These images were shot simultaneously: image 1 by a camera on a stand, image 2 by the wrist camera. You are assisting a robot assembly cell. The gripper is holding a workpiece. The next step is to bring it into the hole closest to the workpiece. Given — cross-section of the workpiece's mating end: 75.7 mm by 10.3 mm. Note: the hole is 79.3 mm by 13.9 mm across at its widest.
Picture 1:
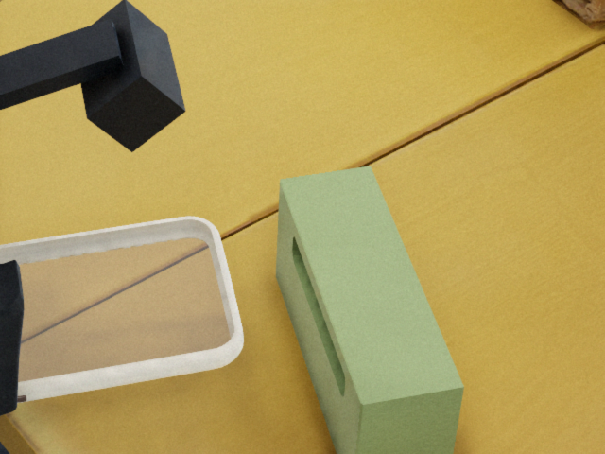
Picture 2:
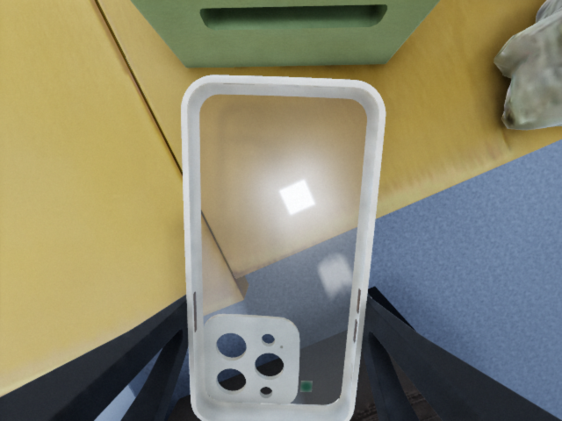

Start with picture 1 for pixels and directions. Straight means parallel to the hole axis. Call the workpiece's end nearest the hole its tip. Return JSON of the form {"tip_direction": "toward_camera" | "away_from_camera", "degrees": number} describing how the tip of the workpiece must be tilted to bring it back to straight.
{"tip_direction": "away_from_camera", "degrees": 4.6}
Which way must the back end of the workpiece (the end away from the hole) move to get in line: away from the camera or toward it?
Toward it
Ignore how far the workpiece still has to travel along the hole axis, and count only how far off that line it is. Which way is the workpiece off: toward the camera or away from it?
Toward the camera, 12.2 mm.
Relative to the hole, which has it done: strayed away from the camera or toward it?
toward
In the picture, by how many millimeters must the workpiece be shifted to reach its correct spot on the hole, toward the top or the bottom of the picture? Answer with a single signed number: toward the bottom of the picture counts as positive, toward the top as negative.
+17.0 mm
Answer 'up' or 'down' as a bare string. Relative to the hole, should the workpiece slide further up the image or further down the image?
down
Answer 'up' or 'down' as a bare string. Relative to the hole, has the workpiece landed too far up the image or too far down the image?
up
